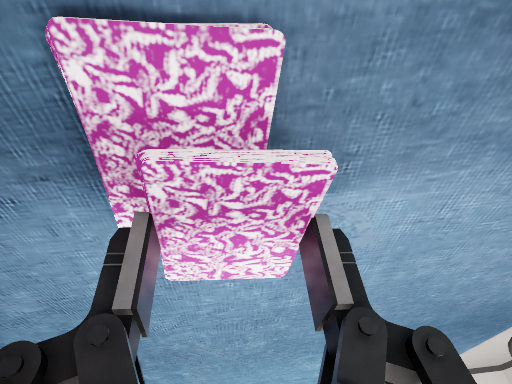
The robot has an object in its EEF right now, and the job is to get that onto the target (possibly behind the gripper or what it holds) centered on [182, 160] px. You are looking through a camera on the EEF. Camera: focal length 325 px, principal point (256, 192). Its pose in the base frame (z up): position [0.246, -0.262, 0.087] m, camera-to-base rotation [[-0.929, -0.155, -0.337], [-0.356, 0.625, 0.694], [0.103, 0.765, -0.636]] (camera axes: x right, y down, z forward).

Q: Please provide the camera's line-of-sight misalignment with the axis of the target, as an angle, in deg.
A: 45°
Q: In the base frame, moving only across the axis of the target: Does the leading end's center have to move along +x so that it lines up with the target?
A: Yes
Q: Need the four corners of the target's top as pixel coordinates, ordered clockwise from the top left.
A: (38, 17), (285, 31), (252, 230), (122, 234)
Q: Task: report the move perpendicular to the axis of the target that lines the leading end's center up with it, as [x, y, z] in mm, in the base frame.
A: [24.8, -21.2, 0.0]
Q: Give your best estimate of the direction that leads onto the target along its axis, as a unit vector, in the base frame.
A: [0.00, 0.00, -1.00]
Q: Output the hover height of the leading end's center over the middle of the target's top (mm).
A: 9 mm
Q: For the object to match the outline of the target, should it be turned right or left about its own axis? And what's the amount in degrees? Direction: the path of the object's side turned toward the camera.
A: 0°
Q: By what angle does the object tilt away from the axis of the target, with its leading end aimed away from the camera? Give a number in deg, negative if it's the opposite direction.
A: -4
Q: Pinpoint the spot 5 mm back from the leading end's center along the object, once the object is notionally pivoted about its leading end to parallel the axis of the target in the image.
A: (234, 235)
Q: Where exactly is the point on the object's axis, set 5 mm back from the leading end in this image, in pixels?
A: (233, 236)
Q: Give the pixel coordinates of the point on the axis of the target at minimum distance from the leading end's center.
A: (181, 180)
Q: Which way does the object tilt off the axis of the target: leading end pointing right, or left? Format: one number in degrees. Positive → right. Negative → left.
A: 1
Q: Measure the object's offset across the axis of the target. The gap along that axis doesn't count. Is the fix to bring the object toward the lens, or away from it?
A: Toward the lens, 27 mm.
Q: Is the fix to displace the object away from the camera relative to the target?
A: No
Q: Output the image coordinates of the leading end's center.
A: (233, 225)
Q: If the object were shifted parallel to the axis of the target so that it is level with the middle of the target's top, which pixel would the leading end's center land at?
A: (232, 207)
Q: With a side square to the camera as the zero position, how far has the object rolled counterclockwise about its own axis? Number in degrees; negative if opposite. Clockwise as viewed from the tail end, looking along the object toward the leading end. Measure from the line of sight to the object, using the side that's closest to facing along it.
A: -4
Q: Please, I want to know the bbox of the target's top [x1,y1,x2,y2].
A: [38, 17, 285, 234]
